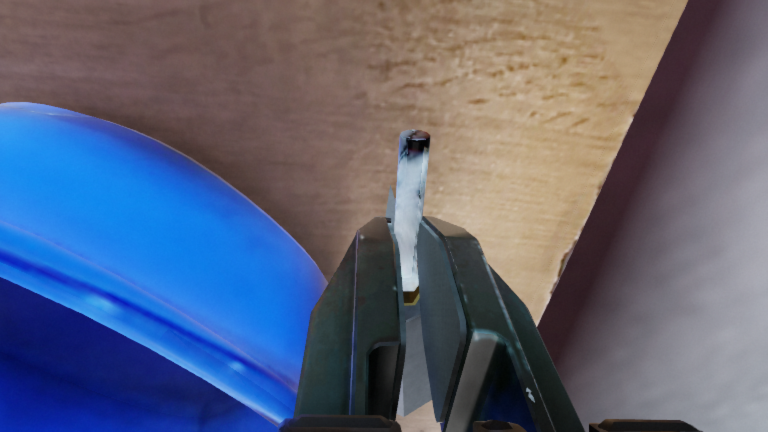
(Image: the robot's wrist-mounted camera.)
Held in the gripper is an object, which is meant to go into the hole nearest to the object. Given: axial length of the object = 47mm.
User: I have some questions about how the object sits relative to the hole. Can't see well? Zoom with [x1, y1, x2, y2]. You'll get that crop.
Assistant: [290, 130, 480, 320]
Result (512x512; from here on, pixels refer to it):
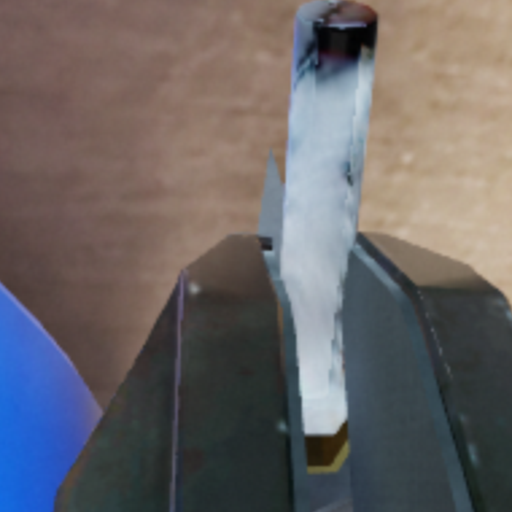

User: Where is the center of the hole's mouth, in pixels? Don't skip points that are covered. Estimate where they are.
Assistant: (291, 424)

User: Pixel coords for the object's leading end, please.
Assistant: (305, 405)

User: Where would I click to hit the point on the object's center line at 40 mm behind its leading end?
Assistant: (332, 79)

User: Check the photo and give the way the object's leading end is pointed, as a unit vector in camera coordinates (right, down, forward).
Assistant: [-0.04, 0.85, 0.53]

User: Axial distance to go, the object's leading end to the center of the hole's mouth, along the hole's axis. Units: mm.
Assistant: 2.4 mm

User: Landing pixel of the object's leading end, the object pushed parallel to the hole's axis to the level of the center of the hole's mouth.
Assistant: (305, 421)

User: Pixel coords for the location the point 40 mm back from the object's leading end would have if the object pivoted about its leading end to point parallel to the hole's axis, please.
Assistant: (297, 74)

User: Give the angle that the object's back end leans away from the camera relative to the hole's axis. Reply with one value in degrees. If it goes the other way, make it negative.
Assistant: -1.5

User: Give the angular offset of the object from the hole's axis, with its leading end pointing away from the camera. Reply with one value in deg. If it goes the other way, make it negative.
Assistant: 1.5
